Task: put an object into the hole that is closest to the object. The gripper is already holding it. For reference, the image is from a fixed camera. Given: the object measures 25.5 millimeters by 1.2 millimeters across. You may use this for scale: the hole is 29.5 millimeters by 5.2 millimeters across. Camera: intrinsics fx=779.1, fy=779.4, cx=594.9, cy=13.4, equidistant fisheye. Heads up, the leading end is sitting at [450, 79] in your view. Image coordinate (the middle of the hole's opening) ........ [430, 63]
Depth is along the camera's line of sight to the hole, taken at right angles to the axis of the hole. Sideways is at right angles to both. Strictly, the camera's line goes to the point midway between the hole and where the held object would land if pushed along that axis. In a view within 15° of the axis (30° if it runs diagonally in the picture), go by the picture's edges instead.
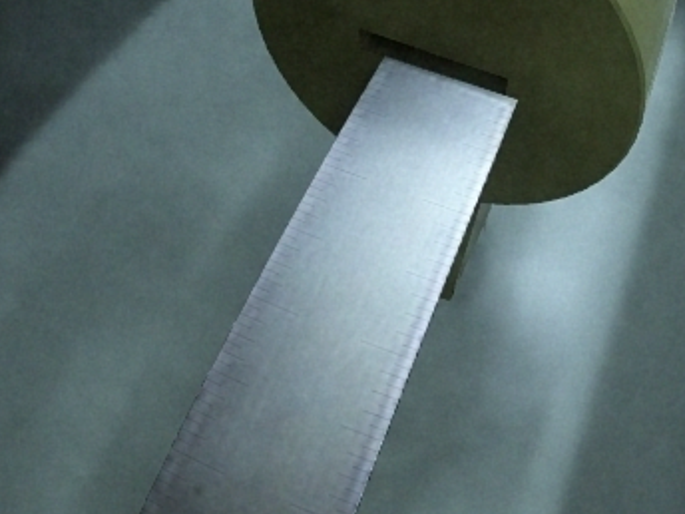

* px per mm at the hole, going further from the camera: 3.6
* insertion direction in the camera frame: [0.25, -0.59, 0.77]
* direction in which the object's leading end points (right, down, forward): [0.22, -0.63, 0.74]
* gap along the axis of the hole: 3.4 mm
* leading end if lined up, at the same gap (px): [423, 75]
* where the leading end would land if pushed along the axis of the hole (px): [457, 67]

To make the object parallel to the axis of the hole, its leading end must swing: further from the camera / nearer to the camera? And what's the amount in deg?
2 deg further

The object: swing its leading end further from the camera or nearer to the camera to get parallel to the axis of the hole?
further

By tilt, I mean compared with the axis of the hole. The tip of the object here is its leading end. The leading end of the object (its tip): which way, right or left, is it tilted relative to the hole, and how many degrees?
Left, 3°

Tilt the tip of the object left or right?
Right

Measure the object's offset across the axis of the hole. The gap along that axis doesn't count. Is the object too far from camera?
No

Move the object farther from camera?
Yes
